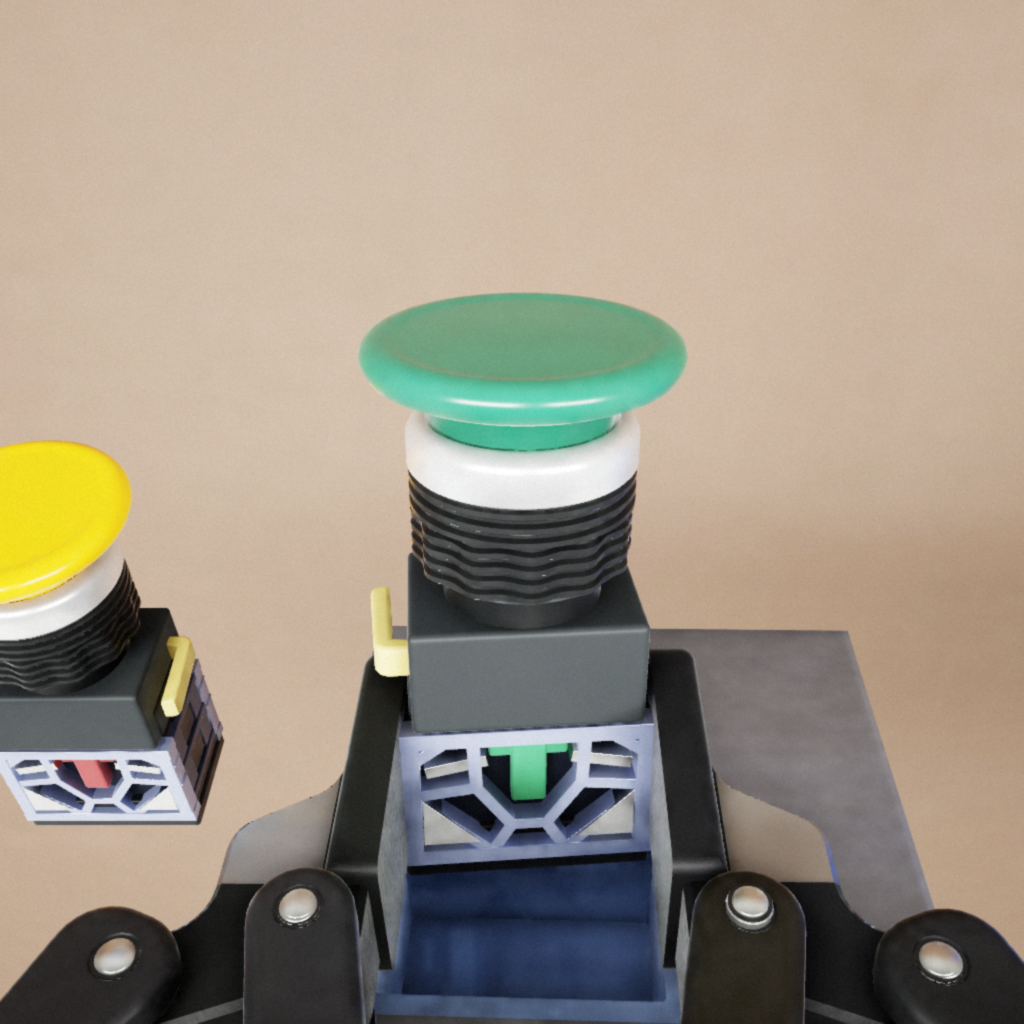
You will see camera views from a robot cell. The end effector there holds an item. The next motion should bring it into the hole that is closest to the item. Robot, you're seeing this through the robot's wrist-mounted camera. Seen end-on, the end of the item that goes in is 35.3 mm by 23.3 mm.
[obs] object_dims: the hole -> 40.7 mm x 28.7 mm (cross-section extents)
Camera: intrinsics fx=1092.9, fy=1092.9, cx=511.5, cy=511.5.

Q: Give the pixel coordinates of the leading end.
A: (521, 818)
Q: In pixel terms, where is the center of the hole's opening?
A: (523, 908)
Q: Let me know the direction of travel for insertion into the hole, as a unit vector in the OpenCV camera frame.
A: [0.03, 0.82, 0.56]
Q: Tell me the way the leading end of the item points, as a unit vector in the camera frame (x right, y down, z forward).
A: [0.00, 0.89, 0.45]
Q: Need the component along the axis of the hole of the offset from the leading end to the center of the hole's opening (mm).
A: 9.1 mm
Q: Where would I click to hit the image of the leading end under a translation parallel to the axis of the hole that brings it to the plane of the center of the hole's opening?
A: (522, 857)
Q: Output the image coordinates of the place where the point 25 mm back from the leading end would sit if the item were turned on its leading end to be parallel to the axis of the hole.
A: (517, 698)
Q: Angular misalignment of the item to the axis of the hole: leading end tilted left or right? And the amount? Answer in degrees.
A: left, 2°
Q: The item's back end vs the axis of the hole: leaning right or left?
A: right
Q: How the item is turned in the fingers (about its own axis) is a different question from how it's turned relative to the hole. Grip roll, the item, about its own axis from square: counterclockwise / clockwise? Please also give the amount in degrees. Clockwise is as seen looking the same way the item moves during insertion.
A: counterclockwise, 7°
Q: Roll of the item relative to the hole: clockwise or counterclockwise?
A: counterclockwise
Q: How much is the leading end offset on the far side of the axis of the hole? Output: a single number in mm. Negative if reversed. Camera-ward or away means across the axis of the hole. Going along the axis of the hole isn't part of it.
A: 9.4
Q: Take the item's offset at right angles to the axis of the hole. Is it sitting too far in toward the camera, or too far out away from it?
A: Too far out away from it
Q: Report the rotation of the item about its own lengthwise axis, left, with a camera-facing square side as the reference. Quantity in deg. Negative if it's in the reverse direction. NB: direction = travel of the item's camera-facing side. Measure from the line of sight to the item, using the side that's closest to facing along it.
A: -5
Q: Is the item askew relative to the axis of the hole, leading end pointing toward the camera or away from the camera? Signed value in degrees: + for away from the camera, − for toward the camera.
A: -8
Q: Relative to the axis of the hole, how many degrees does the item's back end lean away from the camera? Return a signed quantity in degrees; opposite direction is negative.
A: 8
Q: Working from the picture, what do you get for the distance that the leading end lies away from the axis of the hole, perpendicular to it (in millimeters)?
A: 9.4 mm
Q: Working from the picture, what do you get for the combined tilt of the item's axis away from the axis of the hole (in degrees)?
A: 8°
